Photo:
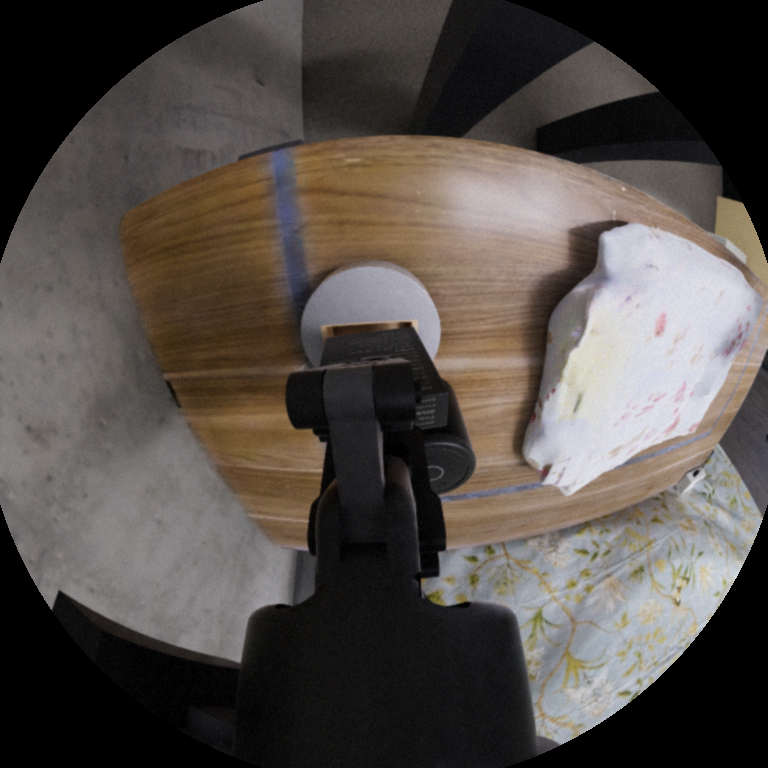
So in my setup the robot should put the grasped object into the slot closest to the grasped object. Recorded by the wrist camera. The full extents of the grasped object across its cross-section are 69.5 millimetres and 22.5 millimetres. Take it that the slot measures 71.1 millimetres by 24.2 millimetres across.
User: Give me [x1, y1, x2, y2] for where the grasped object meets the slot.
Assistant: [290, 250, 480, 440]
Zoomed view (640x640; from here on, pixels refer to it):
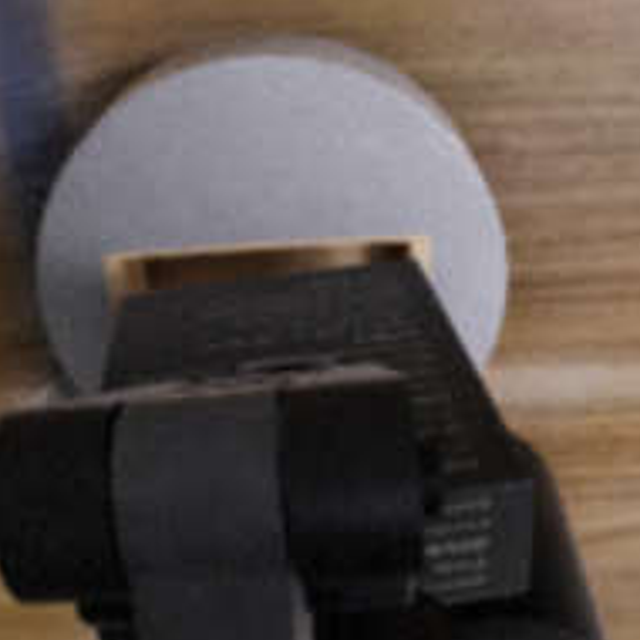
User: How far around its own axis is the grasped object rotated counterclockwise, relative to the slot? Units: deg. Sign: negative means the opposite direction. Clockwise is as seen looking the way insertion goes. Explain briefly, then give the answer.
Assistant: Across its leading end, its midline runs from (127, 338) to (419, 301)
Matched to the slot, that would run from (127, 334) to (419, 305)
So it's rolled about 2° counterclockwise
Final answer: 2
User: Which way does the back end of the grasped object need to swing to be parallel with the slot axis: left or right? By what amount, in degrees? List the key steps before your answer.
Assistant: Leading end at (273, 318)
10 mm back along its center line: (276, 336)
If it were straight, that would be at (271, 338)
The difference has a component of 4.1 px right
At about 4.45 px/mm, that's 4.1 / 4.45 = 0.9 mm
Its back end leans asin(0.9 / 10) = 5° that way, so its leading end points left
Final answer: Left, 5 deg
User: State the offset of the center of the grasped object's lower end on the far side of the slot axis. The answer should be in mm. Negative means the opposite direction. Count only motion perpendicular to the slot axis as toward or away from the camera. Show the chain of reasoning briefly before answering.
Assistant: Leading end at (273, 318), slot at (269, 293)
Gap along the axis ≈ 14.4 mm
Pushed straight in, it lands at (276, 292)
Its miss has a component of 1.2 px closer to the camera
Scale that way ≈ 3.64 px/mm
Offset = 1.2 / 3.64 = 0.3 mm
Final answer: -0.3
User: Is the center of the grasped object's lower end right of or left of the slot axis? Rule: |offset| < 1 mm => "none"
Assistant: Right
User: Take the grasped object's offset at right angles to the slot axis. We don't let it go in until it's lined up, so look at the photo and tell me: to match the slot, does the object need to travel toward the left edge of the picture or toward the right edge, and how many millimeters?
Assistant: Toward the left edge, 1.7 mm
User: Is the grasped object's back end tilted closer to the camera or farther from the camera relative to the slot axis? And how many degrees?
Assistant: Closer, 3 deg
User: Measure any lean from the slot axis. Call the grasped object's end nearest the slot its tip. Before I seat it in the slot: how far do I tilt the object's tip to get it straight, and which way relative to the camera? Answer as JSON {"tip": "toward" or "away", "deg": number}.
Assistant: {"tip": "toward", "deg": 3}
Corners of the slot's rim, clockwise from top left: (121, 259), (411, 241), (412, 329), (136, 344)
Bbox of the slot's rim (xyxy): [121, 241, 412, 344]
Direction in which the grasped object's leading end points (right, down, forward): [-0.10, -0.54, 0.84]
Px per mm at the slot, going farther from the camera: 3.6
